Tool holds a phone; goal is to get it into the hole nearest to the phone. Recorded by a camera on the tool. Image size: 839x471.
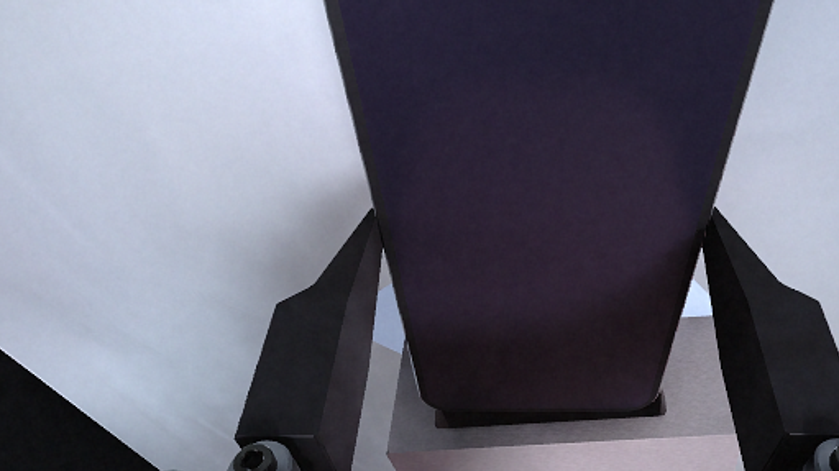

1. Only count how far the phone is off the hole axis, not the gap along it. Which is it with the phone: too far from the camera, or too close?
Too close to the camera, 2.4 mm.

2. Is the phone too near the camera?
Yes

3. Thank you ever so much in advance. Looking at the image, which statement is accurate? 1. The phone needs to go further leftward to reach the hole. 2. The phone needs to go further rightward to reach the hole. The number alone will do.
2

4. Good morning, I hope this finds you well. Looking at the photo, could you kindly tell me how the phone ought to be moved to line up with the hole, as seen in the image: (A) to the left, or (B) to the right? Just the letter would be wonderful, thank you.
B

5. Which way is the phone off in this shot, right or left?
It's off to the left.

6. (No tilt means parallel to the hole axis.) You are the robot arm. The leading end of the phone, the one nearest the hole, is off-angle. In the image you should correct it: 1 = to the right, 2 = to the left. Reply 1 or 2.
1

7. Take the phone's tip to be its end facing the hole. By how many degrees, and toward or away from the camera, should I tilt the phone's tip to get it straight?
2 degrees, toward the camera.

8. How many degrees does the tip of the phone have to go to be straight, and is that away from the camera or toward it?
2°, toward the camera
